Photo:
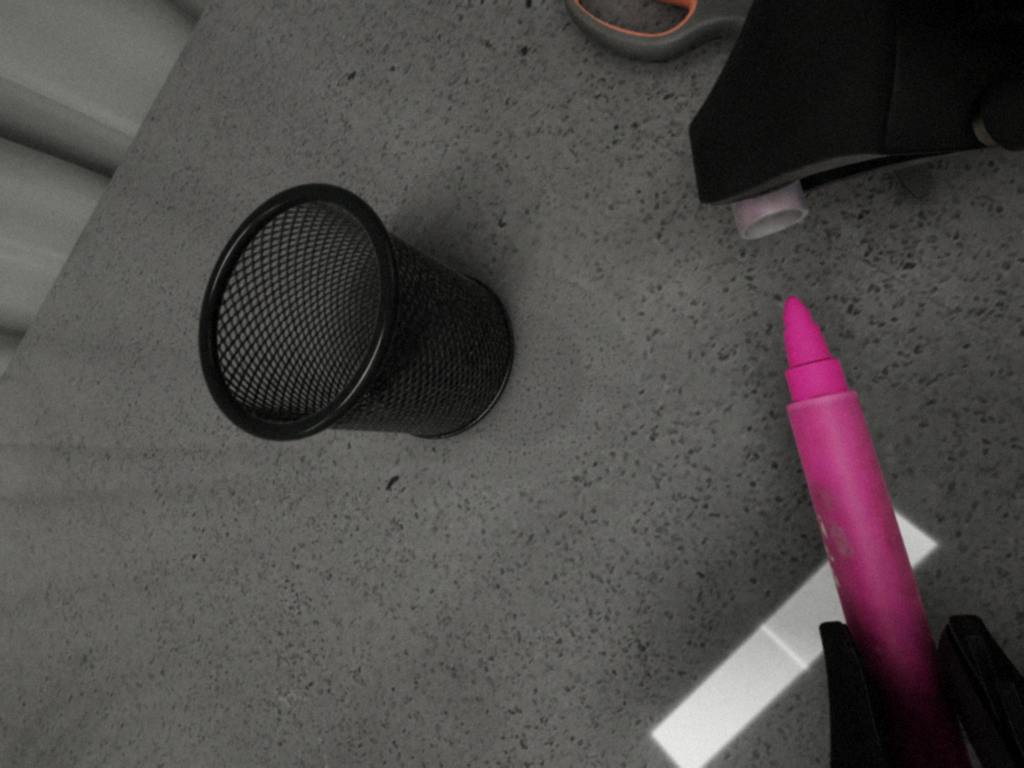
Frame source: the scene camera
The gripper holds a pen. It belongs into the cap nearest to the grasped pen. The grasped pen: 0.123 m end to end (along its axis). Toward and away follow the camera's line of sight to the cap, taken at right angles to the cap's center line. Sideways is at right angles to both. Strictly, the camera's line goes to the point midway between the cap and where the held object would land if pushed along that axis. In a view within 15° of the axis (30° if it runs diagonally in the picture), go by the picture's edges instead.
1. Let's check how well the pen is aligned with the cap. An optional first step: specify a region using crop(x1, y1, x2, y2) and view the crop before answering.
crop(610, 120, 900, 410)
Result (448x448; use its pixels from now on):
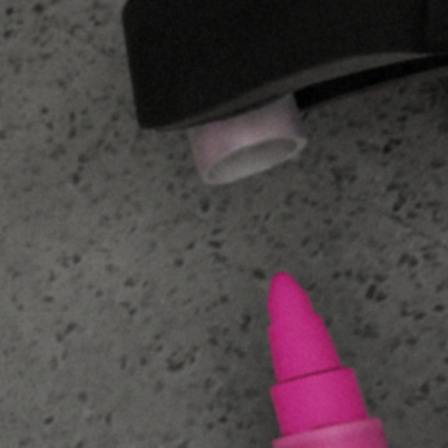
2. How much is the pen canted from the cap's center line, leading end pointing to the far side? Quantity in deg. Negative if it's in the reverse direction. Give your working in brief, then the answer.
If it were straight, the pen would be seen about 79° from end-on
It's seen about 79° from end-on
Its rear end leans 79 - 79 = 0°
=> 0
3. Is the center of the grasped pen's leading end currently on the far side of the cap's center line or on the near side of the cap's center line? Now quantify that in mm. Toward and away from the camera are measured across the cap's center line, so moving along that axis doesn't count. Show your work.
Leading end at (279, 272), cap at (251, 160)
Gap along the axis ≈ 16.1 mm
Pushed straight in, it lands at (250, 177)
Its miss has a component of 16.0 px to the far side
Scale that way ≈ 1.98 px/mm
Offset = 16.0 / 1.98 = 8.1 mm
=> far side, 8.1 mm
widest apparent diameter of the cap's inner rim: 94 px
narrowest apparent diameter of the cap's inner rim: 26 px
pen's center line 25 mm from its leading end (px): (325, 428)
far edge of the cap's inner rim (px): (254, 172)
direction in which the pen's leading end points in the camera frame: [-0.19, -0.97, 0.16]
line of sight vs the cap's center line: 72°
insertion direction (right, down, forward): [-0.20, -0.97, 0.17]
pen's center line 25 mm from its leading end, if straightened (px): (326, 428)
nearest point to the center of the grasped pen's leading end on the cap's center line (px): (281, 260)
